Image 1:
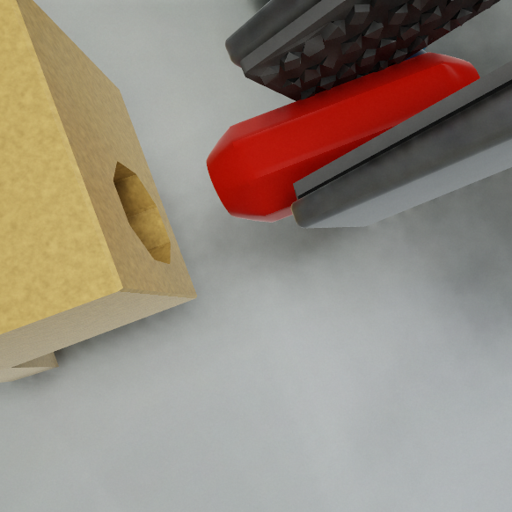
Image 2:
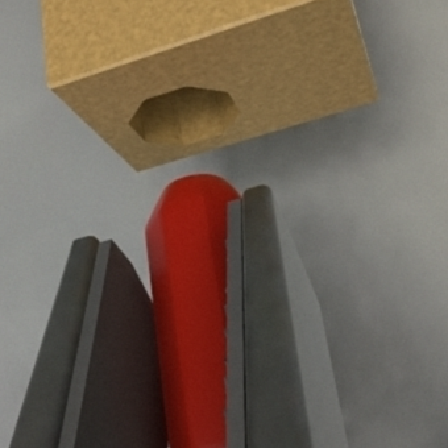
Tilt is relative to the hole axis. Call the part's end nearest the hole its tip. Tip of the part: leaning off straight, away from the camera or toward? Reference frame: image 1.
Away
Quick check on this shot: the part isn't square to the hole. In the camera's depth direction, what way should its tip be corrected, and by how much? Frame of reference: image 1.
Toward the camera, 3°
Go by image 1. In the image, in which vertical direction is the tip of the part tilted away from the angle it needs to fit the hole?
Down
